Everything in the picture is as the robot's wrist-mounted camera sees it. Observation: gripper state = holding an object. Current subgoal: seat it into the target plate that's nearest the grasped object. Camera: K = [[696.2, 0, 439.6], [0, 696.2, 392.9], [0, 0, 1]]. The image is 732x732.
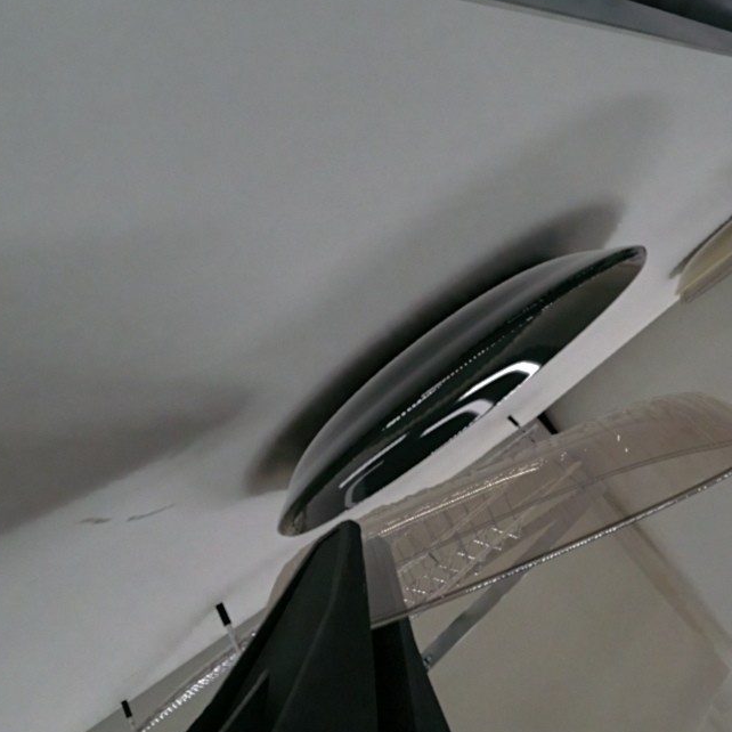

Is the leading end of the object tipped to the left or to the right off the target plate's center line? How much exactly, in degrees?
right, 15 degrees

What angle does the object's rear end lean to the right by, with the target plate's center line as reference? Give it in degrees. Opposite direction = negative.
-15

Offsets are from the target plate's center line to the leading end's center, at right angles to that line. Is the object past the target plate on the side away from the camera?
No

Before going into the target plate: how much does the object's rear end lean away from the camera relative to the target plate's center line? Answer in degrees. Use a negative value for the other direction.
0
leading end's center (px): (480, 466)
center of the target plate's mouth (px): (469, 401)
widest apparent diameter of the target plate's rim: 439 px
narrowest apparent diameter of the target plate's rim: 51 px
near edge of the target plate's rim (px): (453, 371)
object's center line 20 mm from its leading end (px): (506, 528)
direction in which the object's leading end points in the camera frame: [-0.38, -0.91, 0.14]
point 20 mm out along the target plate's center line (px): (504, 447)
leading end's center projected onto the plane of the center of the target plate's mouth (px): (438, 412)
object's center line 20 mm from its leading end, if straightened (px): (521, 520)
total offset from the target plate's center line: 31.4 mm
